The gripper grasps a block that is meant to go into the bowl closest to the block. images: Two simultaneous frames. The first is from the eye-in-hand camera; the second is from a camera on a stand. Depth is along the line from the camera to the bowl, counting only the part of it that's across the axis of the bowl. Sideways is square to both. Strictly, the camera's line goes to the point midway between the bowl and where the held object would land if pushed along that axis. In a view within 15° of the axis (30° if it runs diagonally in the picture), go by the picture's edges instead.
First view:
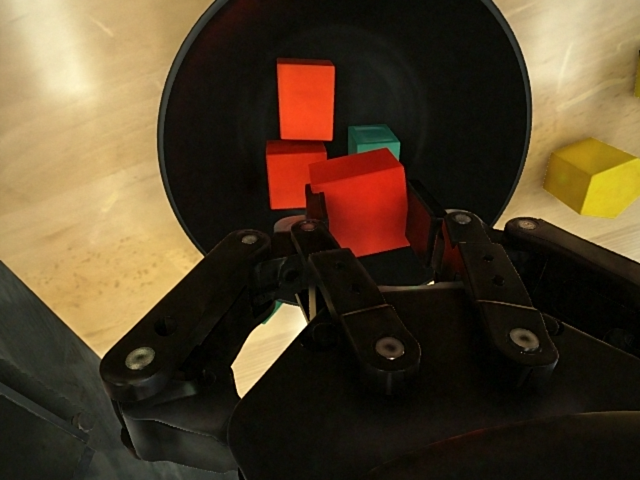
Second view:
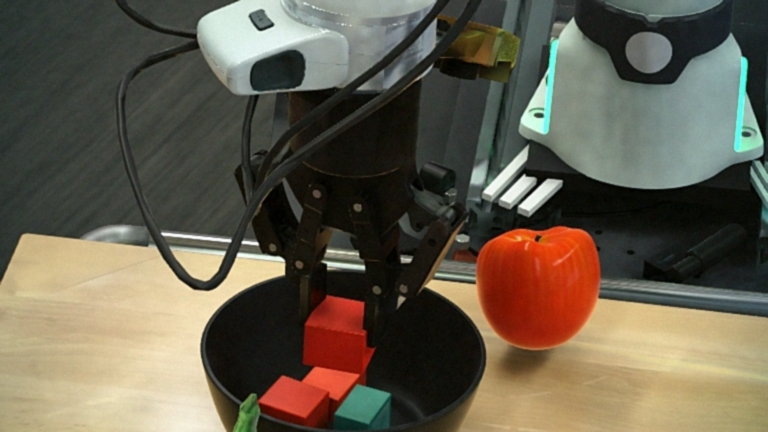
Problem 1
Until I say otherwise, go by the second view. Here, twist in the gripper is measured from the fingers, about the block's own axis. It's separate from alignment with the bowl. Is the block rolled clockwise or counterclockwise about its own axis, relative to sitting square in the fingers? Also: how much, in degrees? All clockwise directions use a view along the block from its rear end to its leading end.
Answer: counterclockwise, 12 deg
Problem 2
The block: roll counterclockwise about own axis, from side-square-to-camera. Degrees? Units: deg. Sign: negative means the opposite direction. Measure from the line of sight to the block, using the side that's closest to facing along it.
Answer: -13
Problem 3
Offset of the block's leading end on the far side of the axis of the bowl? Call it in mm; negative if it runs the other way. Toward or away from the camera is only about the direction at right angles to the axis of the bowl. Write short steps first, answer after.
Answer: The second view: leading end at (340, 354), bowl at (343, 348)
The first view: leading end at (354, 191), bowl at (350, 173)
Let g be the gap along the axis, d the offset away from the second view's camera, and s the offset to the right in the second view
s ≈ -1.7 mm
In the second view it looks -3.9 mm out along the axis: 0.82 g + 0.57 d = -3.9
In the first view it looks 8.6 mm out along the axis: 0.42 g - 0.91 d - 0.04 s = 8.6
Solving: g = 1.3 mm, d = -8.8 mm
Answer: -8.8
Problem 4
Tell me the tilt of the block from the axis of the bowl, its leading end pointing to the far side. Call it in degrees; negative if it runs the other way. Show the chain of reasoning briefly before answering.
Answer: Leading end at (340, 354)
20 mm back along its center line: (341, 325)
If it were straight, that would be at (341, 326)
The difference has a component of 1.2 px to the far side
At about 0.96 px/mm, that's 1.2 / 0.96 = 1.2 mm
Its rear end leans asin(1.2 / 20) = 3° that way, so its leading end points to the near side
Answer: -3
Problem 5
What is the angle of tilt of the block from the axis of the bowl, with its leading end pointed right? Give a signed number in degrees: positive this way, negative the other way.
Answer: 0
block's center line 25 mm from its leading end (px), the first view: (363, 214)
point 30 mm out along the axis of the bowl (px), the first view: (362, 202)
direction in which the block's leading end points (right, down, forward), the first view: [-0.07, -0.49, 0.87]
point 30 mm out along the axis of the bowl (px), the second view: (345, 306)
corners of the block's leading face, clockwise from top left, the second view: (318, 333), (377, 344), (362, 375), (302, 365)
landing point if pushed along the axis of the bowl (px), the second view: (340, 356)
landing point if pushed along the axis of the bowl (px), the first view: (353, 190)
